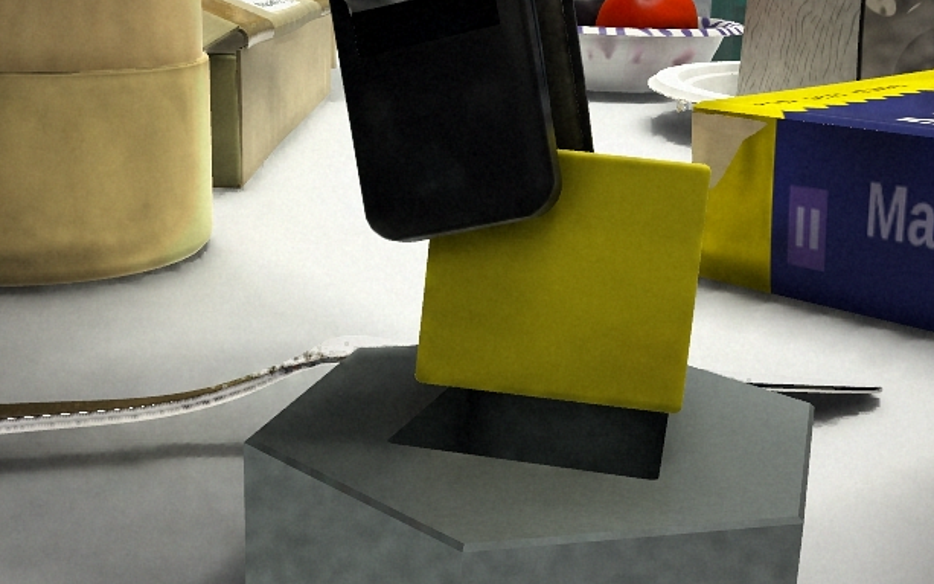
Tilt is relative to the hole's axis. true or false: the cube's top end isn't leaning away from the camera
false

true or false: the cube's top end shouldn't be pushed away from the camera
true

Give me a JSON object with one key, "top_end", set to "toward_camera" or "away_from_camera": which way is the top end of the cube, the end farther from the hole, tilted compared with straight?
{"top_end": "away_from_camera"}

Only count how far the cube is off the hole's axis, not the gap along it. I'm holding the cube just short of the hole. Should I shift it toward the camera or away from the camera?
I should shift it toward the camera.

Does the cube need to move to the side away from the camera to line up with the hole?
No

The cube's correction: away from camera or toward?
Toward the camera.

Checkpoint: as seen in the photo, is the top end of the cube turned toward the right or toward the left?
right
